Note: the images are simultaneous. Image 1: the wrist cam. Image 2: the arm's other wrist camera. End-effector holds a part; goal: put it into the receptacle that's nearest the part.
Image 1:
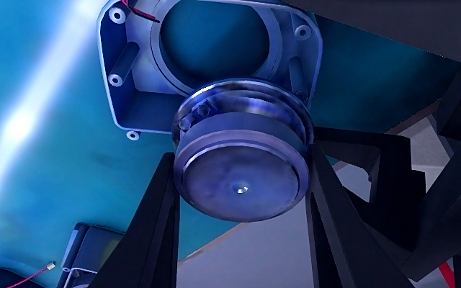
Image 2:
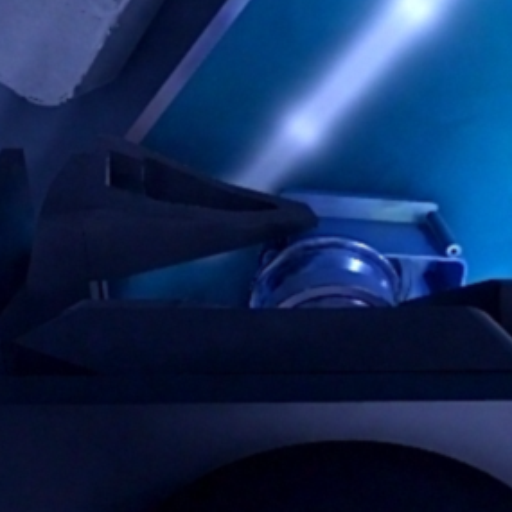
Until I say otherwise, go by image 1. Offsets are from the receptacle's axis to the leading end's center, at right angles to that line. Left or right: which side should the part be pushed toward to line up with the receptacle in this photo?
left
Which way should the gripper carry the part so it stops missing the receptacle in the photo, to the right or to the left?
It should carry it to the left.
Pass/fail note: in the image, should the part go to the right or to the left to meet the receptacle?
To the left
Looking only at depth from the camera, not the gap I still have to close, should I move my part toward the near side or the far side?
Toward the near side.
